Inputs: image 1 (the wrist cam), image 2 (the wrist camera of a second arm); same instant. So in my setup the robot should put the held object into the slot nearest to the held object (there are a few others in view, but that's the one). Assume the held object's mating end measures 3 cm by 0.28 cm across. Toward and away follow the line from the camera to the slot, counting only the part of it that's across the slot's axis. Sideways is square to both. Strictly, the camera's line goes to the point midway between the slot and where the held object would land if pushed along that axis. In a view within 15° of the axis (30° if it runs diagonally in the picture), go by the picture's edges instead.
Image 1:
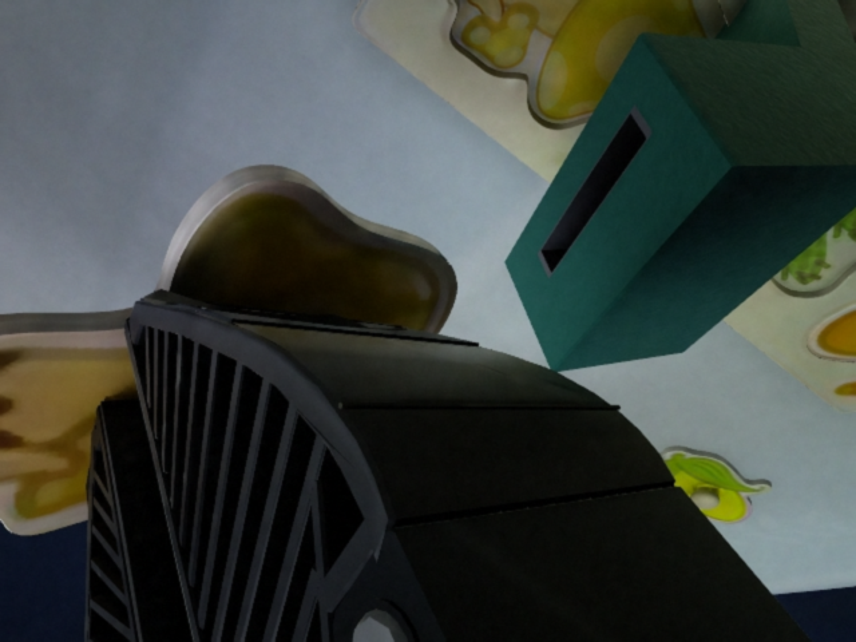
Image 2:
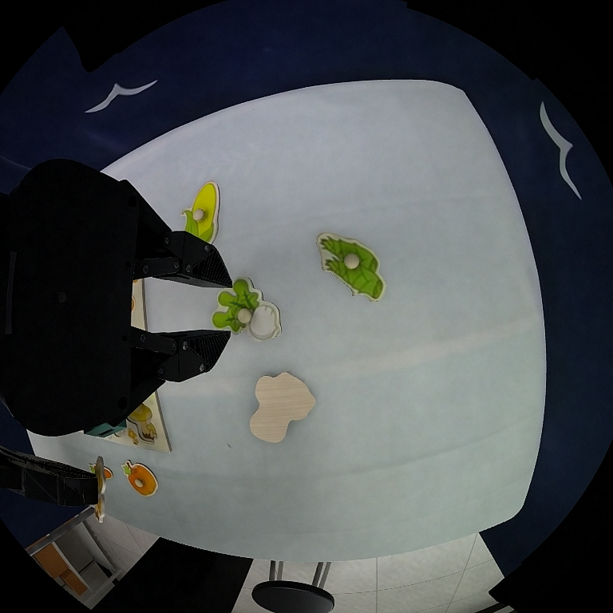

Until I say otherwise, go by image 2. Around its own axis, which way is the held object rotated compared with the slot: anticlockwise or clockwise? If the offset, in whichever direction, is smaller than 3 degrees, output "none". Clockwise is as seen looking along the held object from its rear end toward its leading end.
anticlockwise

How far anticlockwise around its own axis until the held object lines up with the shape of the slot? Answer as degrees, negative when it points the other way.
-12

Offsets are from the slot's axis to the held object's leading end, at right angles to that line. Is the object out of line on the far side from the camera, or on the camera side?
On the camera side, 8.6 mm.

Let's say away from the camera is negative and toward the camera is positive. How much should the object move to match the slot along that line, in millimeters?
-8.6 mm

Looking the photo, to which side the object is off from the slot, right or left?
Left

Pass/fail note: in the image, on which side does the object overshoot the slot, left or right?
Left

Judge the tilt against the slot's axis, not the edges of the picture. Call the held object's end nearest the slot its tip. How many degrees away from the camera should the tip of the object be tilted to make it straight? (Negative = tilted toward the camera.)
-12°

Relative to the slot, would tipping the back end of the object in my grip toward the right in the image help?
Yes

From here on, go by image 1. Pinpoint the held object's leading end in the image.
x=452, y=286

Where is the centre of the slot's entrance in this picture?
x=586, y=201

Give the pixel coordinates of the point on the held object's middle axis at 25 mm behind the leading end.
x=292, y=348

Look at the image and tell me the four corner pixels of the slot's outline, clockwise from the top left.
x=630, y=112, x=646, y=138, x=551, y=273, x=540, y=249

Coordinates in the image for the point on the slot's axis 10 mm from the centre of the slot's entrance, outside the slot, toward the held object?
x=535, y=203

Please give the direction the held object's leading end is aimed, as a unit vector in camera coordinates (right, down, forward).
[0.86, -0.35, 0.37]

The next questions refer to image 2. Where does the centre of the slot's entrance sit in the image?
x=105, y=432

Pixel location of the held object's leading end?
x=99, y=456

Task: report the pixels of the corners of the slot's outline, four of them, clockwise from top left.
x=97, y=434, x=110, y=428, x=115, y=429, x=101, y=435

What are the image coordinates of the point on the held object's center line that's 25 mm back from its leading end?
x=99, y=480

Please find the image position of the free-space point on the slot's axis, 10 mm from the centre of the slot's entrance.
x=106, y=441

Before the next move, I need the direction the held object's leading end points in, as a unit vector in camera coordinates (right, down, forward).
[-0.37, -0.58, 0.73]

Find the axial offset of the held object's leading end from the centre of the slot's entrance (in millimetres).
28.4

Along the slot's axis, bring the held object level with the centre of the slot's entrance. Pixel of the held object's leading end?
x=96, y=429

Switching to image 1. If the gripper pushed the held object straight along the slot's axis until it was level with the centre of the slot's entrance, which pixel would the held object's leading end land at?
x=610, y=272

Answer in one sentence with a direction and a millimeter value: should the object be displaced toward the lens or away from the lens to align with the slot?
It should be displaced 5.7 mm away from the lens.
